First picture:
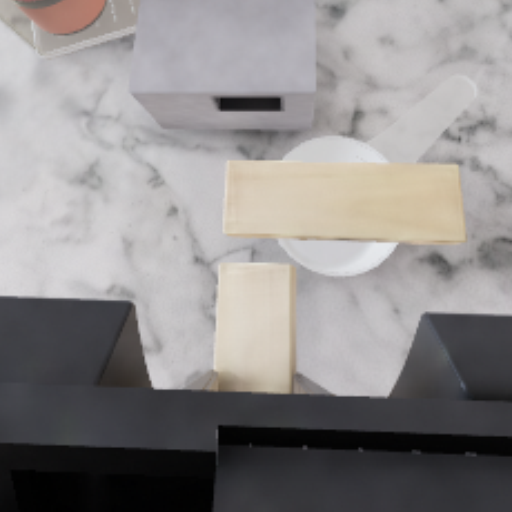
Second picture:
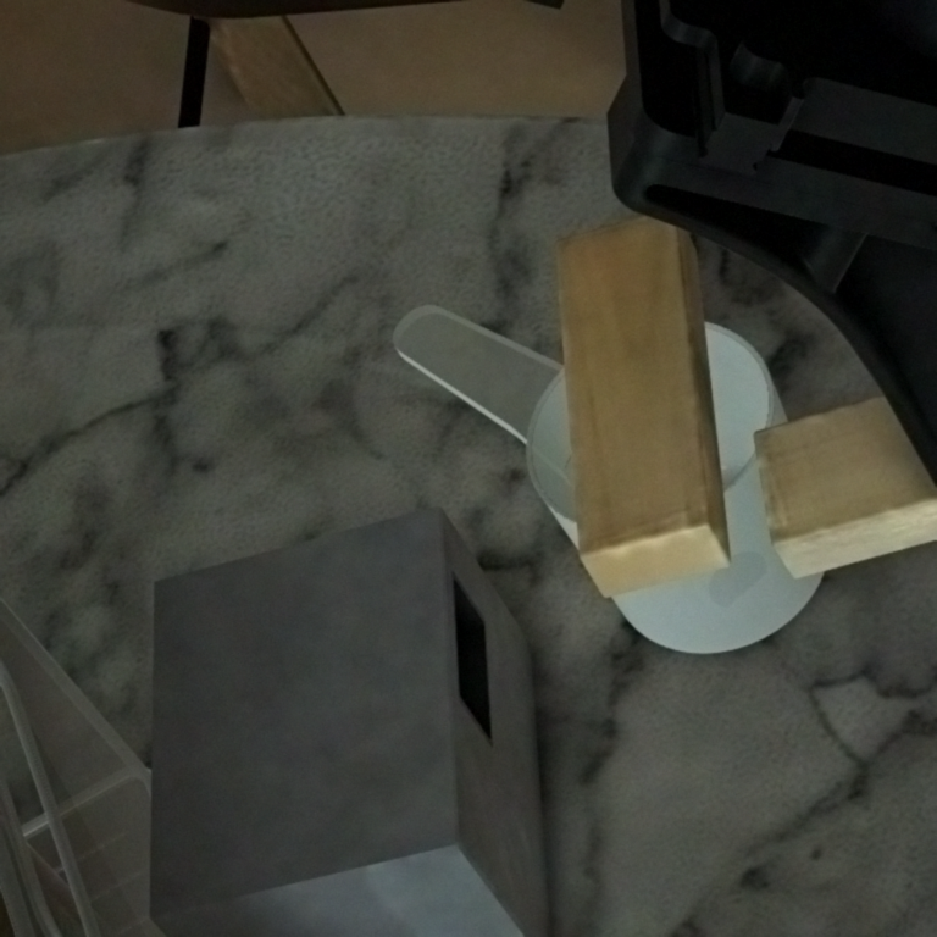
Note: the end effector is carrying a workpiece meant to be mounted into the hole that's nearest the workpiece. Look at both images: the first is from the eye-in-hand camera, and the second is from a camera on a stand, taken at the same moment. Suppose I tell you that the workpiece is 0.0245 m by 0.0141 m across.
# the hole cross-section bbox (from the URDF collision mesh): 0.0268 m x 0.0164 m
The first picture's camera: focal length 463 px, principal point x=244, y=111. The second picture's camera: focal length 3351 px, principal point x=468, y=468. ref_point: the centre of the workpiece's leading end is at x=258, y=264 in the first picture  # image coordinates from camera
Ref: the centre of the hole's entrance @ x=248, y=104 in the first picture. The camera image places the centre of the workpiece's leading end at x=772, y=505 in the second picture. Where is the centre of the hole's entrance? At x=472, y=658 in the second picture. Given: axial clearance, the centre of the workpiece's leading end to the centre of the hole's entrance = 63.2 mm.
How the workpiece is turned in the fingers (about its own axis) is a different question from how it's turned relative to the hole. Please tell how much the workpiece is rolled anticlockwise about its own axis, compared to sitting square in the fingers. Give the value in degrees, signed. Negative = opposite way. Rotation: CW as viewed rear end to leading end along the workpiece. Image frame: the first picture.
12
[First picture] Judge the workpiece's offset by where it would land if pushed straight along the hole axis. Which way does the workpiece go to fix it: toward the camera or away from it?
Away from the camera, 13.7 mm.
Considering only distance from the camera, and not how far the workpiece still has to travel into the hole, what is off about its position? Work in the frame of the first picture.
It is too close to the camera
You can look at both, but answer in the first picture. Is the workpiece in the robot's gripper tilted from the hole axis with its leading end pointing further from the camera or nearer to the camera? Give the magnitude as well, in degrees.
Further, 1 deg
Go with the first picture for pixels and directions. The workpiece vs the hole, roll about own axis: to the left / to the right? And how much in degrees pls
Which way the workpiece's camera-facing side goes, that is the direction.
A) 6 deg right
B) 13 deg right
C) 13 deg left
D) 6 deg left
D
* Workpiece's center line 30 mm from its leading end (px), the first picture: x=256, y=363
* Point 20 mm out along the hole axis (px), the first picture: x=246, y=150
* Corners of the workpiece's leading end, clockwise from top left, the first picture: x=218, y=262, x=291, y=263, x=296, y=266, x=228, y=264
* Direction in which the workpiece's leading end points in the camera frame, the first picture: [0.03, -0.93, 0.35]
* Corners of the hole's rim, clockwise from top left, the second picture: x=453, y=576, x=484, y=623, x=491, y=741, x=459, y=695
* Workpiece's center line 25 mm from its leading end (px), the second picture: x=905, y=467
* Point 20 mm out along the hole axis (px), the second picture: x=573, y=633
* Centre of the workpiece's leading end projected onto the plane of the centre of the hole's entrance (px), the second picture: x=445, y=590
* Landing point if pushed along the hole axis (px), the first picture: x=263, y=92
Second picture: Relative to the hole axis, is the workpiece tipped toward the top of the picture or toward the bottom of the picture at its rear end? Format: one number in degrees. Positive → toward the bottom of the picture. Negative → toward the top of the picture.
-1
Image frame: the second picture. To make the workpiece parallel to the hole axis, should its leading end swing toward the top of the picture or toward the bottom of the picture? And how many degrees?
Up, 1 deg
